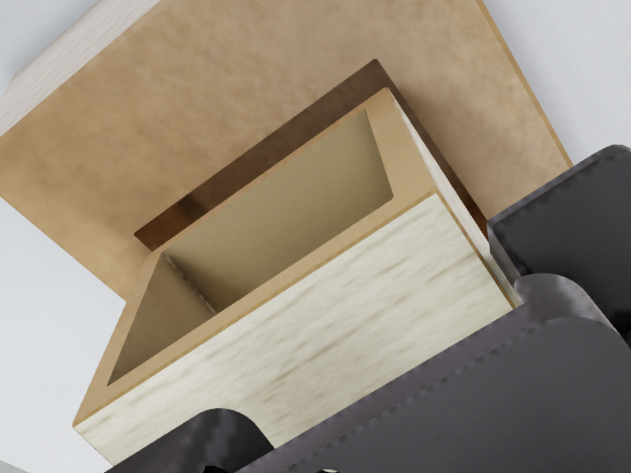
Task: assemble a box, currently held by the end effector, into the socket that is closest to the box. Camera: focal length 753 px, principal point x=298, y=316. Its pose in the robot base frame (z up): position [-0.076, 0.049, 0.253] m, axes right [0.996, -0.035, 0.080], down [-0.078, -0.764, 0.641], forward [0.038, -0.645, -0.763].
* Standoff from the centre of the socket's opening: 1.30 cm
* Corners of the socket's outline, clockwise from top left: x=132, y=234, x=376, y=57, x=518, y=265, x=302, y=389
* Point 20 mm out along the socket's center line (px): x=341, y=290
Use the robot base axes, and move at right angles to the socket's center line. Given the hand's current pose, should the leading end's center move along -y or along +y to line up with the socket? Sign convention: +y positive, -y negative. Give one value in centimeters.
0.37
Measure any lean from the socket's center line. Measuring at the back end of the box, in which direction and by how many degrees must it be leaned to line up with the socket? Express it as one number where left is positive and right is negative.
-2°
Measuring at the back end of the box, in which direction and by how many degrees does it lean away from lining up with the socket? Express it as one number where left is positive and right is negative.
+2°
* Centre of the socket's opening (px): x=333, y=250
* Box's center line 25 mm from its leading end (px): x=348, y=325
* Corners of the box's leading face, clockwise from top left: x=146, y=255, x=386, y=85, x=534, y=313, x=310, y=441
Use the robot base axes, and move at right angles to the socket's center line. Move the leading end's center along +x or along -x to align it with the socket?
-x
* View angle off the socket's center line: 36°
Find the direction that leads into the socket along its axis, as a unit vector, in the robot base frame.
[0.00, 0.00, -1.00]
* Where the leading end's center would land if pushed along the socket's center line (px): x=338, y=259
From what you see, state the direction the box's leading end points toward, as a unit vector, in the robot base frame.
[0.07, -0.21, -0.98]
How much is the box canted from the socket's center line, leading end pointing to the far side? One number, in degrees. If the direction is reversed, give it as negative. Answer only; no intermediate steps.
12
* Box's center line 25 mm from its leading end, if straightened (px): x=355, y=340
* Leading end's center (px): x=344, y=285
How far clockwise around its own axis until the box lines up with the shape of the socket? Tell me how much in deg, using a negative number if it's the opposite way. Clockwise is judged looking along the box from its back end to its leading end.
-1
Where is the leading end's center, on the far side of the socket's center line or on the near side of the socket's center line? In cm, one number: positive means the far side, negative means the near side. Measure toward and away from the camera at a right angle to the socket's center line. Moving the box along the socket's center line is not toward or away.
0.40
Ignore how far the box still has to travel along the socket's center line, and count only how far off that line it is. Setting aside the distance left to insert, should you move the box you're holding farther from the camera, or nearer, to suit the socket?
Nearer
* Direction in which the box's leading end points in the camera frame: [0.00, -0.47, 0.88]
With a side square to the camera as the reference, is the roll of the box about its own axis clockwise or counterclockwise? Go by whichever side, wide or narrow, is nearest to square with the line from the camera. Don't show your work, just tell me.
Counterclockwise
